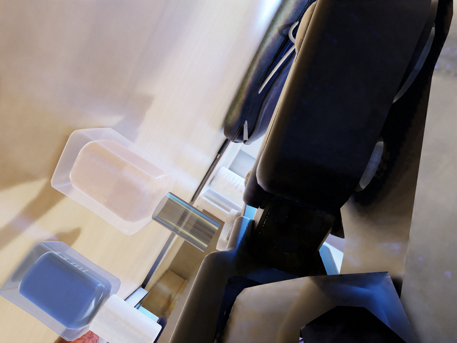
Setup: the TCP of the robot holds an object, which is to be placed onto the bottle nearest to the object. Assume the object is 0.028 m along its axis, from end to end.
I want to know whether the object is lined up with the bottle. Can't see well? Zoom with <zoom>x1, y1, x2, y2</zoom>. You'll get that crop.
<zoom>160, 170, 260, 270</zoom>
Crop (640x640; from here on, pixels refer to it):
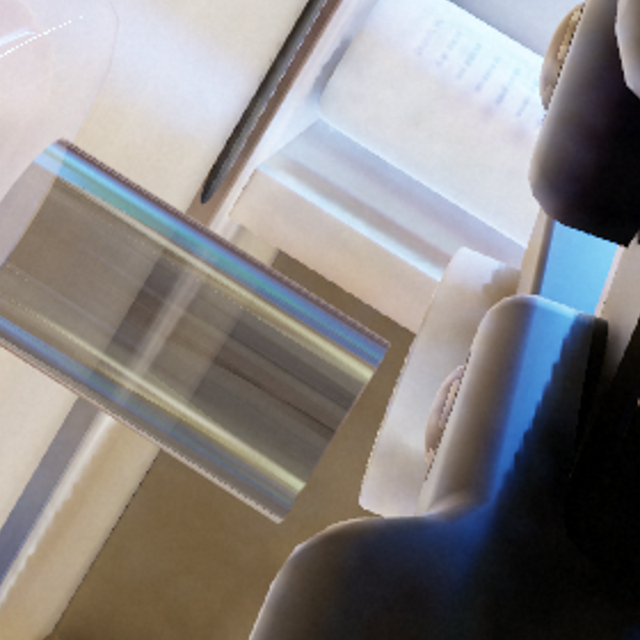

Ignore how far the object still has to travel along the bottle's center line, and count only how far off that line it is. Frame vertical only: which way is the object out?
Toward the top

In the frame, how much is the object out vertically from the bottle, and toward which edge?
6 mm, toward the top edge

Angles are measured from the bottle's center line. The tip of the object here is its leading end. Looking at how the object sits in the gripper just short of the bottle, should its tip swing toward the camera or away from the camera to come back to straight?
Its tip should swing 5.9° toward the camera.

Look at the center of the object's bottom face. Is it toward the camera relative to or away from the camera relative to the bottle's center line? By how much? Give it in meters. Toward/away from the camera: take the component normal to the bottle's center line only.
Can't tell exactly from this view: somewhere between 0.011 m toward and 0.015 m away. I'd look again from closer, or from another side.

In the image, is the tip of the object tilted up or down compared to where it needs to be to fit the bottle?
down
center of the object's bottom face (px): x=411, y=374
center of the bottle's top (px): x=336, y=433
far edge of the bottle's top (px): x=337, y=430
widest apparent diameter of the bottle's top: 211 px
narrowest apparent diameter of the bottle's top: 3 px
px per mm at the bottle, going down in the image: 16.1
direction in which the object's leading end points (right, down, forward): [-0.93, -0.35, 0.13]
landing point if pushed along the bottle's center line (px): x=383, y=357
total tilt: 11.6°
